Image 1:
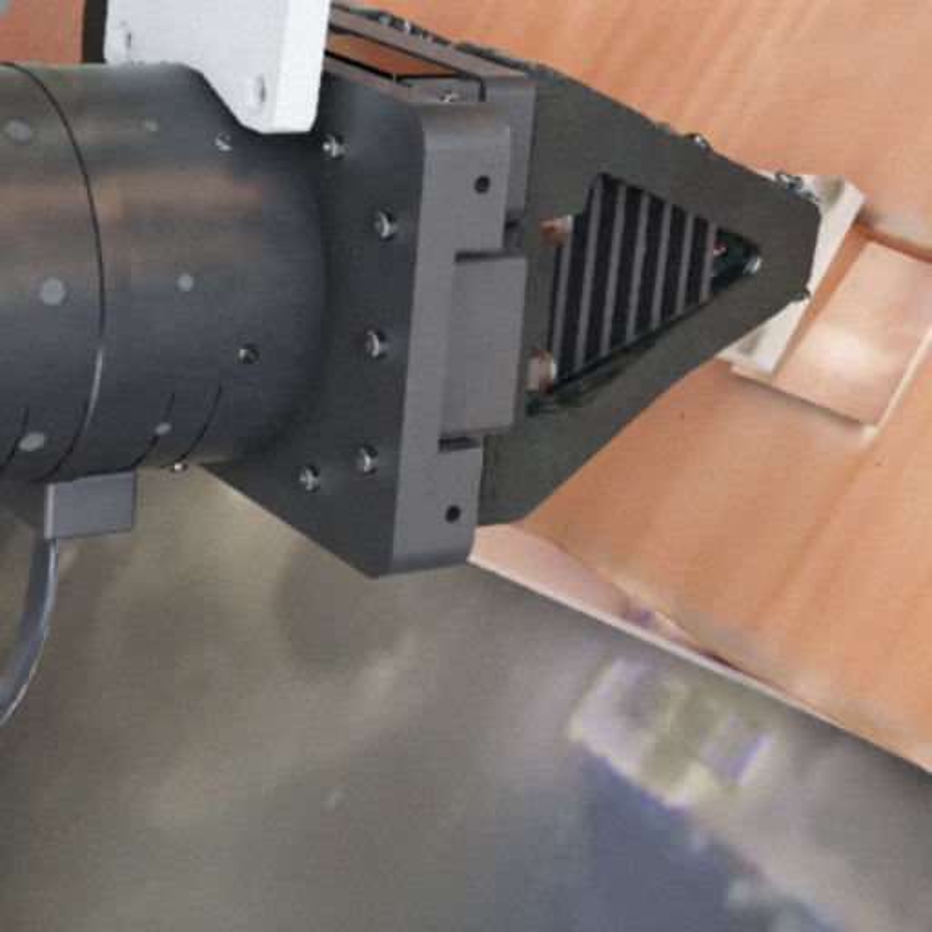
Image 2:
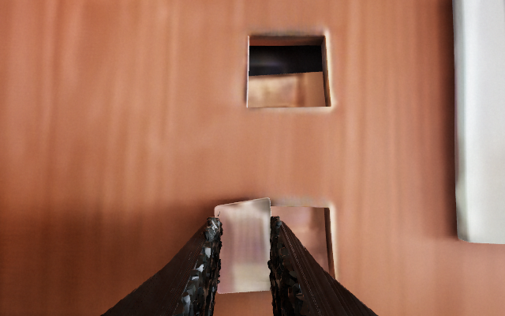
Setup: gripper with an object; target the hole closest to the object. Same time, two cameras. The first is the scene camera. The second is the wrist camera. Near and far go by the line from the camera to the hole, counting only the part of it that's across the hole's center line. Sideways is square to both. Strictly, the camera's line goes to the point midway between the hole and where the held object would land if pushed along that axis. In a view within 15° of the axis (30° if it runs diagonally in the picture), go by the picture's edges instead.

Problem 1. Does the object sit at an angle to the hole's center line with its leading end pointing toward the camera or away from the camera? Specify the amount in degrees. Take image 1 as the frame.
1° away
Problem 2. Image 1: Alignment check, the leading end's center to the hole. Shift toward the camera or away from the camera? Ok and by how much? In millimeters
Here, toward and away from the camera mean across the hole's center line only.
17 mm toward
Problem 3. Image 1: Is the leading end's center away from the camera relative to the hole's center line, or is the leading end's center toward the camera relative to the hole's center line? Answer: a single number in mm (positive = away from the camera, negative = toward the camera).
17
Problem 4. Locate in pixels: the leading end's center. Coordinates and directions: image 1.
(773, 275)
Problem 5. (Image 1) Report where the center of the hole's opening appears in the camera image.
(849, 315)
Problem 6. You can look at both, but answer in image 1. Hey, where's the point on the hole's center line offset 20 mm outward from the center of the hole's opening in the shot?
(773, 255)
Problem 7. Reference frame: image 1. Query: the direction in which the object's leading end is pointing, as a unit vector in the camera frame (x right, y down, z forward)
[0.65, 0.45, 0.61]
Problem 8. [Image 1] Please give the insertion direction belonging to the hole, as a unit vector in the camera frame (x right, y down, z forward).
[0.68, 0.44, 0.59]
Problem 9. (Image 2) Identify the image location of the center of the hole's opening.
(288, 243)
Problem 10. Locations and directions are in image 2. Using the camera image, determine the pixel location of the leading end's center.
(244, 242)
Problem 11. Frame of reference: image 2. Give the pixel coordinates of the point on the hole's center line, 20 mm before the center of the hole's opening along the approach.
(295, 258)
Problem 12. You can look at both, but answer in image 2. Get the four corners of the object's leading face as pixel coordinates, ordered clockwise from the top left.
(212, 202), (268, 197), (276, 283), (219, 289)
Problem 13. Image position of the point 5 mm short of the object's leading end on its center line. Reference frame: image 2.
(244, 245)
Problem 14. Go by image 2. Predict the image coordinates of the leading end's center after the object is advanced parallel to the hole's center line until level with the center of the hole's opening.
(244, 240)
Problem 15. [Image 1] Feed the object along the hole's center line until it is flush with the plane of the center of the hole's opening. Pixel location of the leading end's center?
(785, 284)
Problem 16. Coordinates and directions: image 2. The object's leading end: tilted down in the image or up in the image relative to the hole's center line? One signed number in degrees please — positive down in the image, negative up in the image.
1
